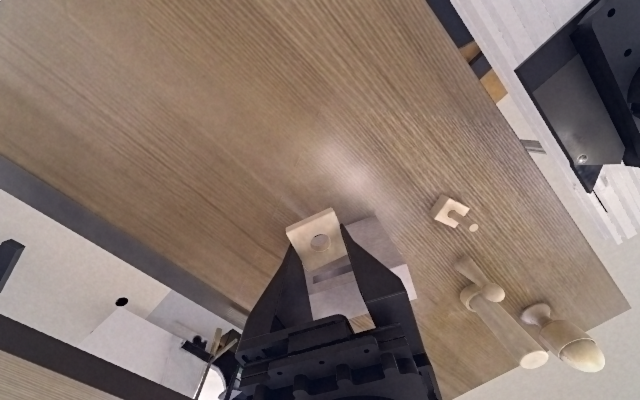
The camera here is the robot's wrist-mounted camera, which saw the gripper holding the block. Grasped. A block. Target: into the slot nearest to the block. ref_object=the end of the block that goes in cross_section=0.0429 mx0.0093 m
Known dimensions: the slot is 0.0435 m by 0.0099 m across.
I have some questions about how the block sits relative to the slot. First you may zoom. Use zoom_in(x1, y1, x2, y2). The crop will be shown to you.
zoom_in(280, 190, 380, 290)
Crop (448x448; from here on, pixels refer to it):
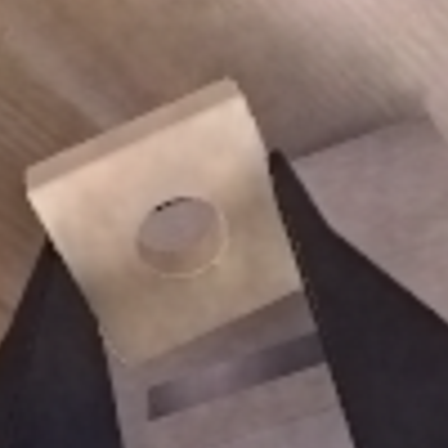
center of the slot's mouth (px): [244, 372]
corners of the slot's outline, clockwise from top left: [147, 388], [340, 323], [349, 355], [146, 422]
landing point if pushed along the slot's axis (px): [243, 365]
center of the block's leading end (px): [218, 312]
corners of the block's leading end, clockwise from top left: [119, 342], [306, 255], [321, 281], [125, 372]
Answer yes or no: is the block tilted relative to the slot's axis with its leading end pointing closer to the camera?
no
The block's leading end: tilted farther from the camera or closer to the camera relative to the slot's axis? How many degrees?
farther, 4°
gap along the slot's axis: 14 mm
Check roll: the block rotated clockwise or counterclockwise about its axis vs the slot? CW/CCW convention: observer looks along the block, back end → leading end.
counterclockwise
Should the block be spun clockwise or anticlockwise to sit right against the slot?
clockwise
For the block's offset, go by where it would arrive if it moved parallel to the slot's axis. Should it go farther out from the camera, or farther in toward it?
Farther in toward the camera, 2 mm.
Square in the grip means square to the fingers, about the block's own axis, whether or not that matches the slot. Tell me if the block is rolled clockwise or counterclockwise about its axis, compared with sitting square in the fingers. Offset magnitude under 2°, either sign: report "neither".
counterclockwise
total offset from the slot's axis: 2 mm
